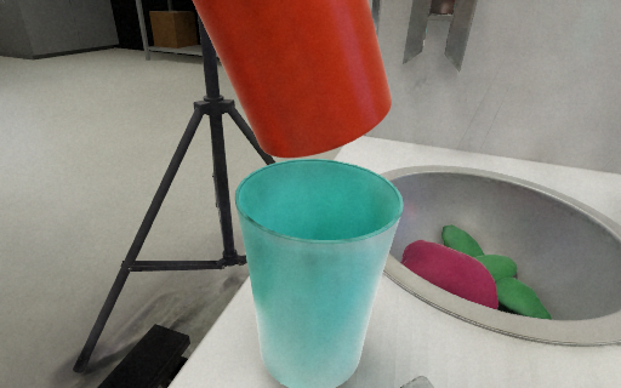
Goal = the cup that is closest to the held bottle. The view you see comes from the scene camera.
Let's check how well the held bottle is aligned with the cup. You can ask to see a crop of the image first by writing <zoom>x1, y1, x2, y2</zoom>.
<zoom>140, 0, 470, 330</zoom>
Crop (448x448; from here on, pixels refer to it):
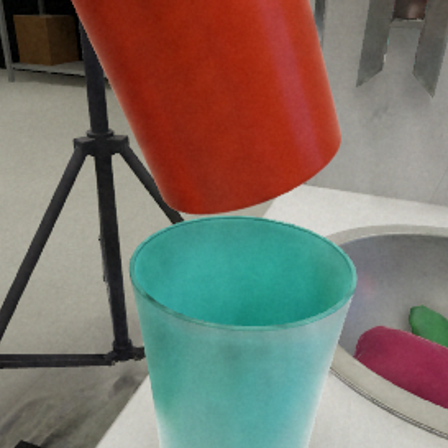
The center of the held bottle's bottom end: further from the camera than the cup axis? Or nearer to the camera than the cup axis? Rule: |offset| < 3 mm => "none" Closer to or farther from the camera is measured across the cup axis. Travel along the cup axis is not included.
none
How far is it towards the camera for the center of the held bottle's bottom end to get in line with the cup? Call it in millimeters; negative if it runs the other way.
-0.7
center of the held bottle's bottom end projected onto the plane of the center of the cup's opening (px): [244, 262]
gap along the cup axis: 21.1 mm
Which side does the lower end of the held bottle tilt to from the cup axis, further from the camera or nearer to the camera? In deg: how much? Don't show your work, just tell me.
further, 5 degrees
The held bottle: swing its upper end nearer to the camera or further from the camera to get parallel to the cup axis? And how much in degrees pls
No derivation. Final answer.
further, 5 degrees
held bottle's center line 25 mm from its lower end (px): [203, 32]
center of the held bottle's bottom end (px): [250, 167]
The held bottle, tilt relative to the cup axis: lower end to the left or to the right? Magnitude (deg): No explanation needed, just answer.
right, 21 degrees
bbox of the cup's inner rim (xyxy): [134, 216, 352, 325]
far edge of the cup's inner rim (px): [245, 217]
